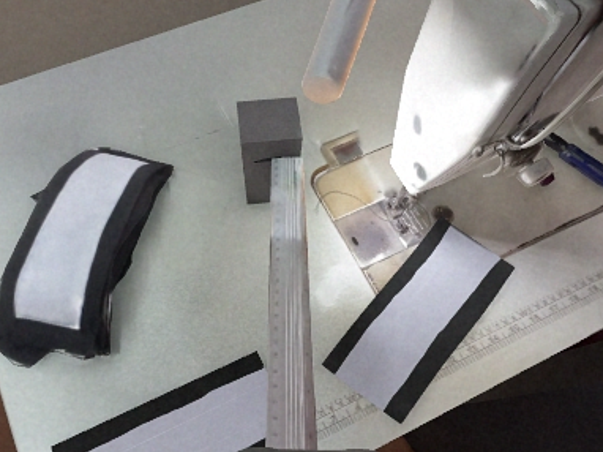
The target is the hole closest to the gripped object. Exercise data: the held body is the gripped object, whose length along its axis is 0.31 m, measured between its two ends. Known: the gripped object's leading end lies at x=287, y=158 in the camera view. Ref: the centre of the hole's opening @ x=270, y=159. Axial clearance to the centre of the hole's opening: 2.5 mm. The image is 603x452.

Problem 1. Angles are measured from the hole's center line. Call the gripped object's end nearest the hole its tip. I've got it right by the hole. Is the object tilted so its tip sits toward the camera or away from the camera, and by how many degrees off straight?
Tip away from the camera, 13°
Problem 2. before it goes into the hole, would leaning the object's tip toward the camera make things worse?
no
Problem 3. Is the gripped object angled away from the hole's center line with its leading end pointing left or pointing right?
right
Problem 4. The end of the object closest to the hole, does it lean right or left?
It leans right.
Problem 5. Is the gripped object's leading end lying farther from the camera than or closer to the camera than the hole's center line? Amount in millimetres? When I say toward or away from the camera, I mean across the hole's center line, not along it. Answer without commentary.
closer, 0.7 mm
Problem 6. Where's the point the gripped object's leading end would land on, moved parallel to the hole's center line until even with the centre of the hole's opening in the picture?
x=286, y=156
